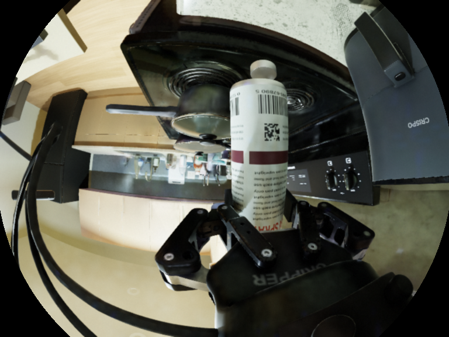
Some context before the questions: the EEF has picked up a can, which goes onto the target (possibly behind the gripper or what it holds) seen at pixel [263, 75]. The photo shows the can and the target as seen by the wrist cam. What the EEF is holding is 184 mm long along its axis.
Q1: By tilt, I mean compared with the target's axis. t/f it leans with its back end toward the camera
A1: false

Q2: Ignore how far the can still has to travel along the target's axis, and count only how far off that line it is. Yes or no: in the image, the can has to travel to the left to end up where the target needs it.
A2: No

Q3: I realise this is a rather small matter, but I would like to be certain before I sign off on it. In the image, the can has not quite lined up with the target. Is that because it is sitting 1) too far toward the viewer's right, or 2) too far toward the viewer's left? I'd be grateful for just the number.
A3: 2

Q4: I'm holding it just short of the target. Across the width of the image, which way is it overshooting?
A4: To the left.
